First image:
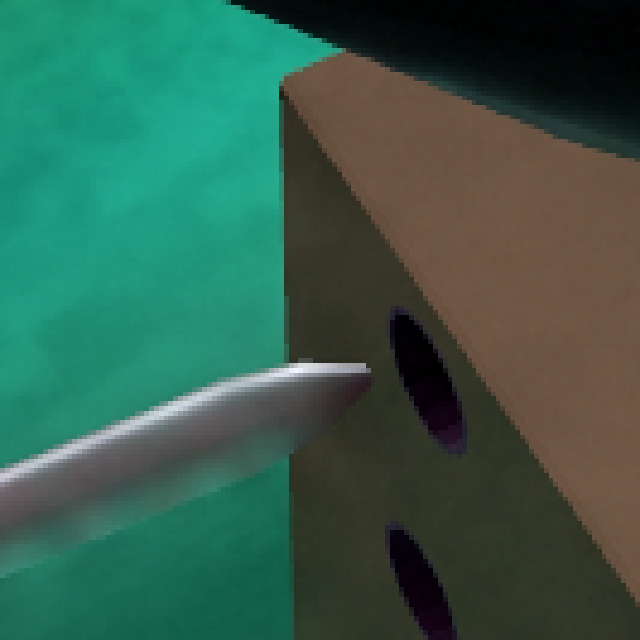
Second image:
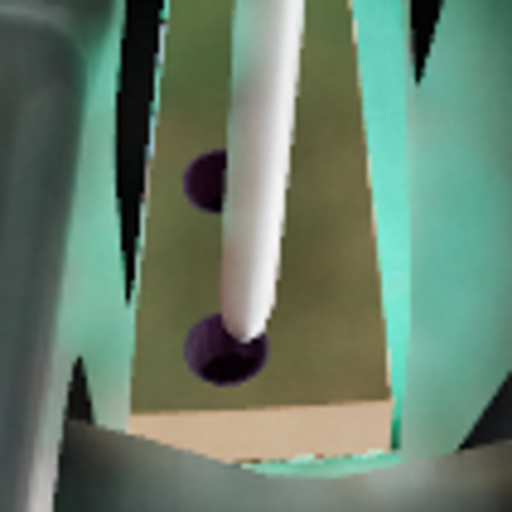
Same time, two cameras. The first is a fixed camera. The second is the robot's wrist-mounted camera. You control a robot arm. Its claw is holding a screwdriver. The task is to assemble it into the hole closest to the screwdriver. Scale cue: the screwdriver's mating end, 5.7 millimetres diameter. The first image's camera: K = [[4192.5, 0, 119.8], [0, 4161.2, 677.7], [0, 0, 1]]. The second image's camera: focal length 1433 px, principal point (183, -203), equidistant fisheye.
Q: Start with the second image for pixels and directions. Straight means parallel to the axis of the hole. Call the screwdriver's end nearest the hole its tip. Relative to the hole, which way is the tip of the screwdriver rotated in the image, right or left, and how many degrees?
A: Left, 6.1 degrees

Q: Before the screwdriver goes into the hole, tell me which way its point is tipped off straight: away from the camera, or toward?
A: Toward

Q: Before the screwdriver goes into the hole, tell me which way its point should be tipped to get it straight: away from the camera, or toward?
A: Away

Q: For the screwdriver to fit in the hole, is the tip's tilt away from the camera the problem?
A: No

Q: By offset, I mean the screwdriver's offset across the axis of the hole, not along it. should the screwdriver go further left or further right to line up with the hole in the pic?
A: further left

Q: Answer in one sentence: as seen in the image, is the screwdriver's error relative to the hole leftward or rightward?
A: Its error is rightward.
